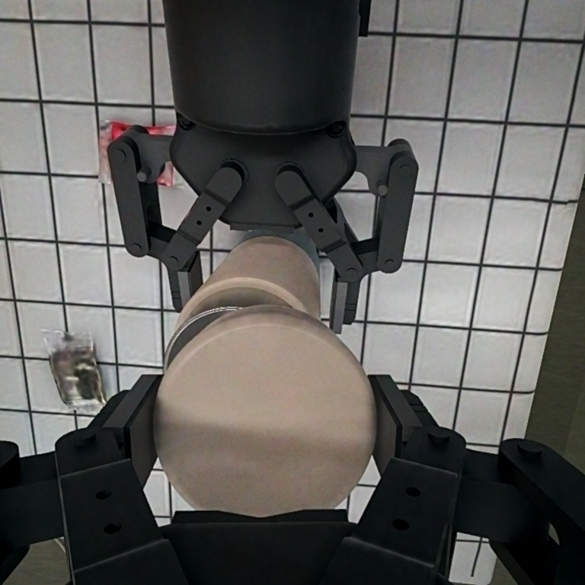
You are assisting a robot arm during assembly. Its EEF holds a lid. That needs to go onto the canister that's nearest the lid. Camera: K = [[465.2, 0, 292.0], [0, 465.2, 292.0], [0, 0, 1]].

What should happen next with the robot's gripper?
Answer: Swing the lid's tail end 15 degrees away from the viewer, pivoting on its leading end. Move the lid 13 mm to the left and 4 mm away from the viewer. Then slide it straight on.

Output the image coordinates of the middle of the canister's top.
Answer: [236, 376]

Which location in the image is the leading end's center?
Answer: [267, 397]

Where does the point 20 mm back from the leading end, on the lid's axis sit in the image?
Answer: [266, 415]

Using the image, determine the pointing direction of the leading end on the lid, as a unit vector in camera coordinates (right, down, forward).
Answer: [-0.04, -0.05, 1.00]

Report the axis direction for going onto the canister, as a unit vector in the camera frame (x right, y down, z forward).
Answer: [0.06, -0.30, 0.95]

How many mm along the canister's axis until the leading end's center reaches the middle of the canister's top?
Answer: 15 mm

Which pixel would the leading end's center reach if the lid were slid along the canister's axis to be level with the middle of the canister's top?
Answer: [271, 376]
